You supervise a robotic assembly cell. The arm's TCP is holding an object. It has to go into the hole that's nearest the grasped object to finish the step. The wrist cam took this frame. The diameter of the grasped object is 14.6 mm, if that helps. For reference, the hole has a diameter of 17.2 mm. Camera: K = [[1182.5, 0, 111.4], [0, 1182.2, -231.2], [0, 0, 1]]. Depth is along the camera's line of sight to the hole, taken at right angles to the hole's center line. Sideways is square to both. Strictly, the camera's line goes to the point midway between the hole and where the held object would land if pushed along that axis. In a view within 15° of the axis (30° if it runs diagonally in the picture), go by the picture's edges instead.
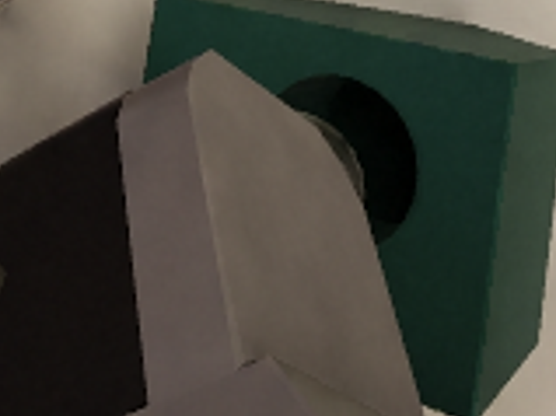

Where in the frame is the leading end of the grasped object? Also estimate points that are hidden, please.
(296, 183)
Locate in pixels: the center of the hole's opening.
(332, 163)
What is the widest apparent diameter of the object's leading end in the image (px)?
155
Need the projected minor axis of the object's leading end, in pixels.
134
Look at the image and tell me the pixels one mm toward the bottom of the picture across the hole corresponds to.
10.7
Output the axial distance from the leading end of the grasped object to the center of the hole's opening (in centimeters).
0.10
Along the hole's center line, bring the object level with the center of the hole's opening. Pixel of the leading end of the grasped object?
(299, 182)
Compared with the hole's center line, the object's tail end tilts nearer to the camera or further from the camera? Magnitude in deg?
1 degree nearer
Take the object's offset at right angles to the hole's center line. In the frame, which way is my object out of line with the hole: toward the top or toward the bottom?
bottom
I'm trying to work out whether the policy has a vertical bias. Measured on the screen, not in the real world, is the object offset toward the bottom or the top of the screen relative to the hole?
Bottom
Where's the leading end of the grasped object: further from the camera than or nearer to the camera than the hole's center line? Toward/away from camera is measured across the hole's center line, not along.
further
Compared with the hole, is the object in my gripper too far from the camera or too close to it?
It's too far from the camera.
